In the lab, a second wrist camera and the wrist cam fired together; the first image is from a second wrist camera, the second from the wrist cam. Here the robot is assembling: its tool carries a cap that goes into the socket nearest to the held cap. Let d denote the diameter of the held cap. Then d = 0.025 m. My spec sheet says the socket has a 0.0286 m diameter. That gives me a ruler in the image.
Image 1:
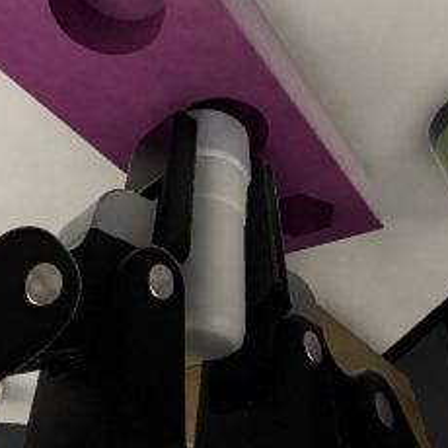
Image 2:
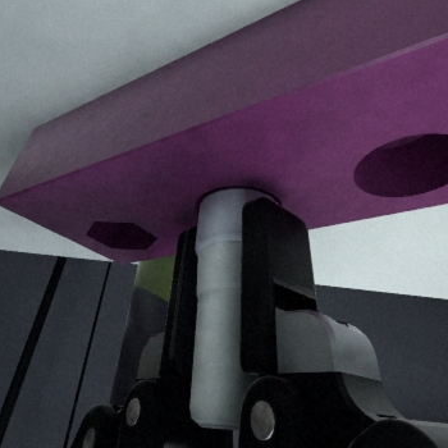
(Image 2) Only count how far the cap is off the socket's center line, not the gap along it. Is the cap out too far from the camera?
No
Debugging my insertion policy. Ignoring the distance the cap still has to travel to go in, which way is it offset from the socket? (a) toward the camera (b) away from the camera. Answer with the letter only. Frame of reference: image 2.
a
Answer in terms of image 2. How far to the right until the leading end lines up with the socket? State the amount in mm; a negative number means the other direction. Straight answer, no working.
-0.5
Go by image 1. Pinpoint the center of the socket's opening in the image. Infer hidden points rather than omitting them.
(221, 132)
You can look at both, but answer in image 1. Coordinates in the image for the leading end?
(205, 138)
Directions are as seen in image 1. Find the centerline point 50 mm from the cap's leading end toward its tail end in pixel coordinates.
(195, 337)
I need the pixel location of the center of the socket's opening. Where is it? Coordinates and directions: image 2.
(238, 209)
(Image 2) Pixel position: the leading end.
(239, 209)
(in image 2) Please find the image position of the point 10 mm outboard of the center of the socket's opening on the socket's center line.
(237, 238)
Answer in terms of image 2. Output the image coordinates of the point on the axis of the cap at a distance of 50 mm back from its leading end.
(234, 418)
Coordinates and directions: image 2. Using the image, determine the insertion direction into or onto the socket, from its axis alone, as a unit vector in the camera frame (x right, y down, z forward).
[0.05, -0.76, 0.65]
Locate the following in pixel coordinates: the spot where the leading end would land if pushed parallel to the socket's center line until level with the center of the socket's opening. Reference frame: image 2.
(240, 202)
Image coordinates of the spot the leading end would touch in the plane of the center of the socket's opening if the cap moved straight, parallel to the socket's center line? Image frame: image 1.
(206, 132)
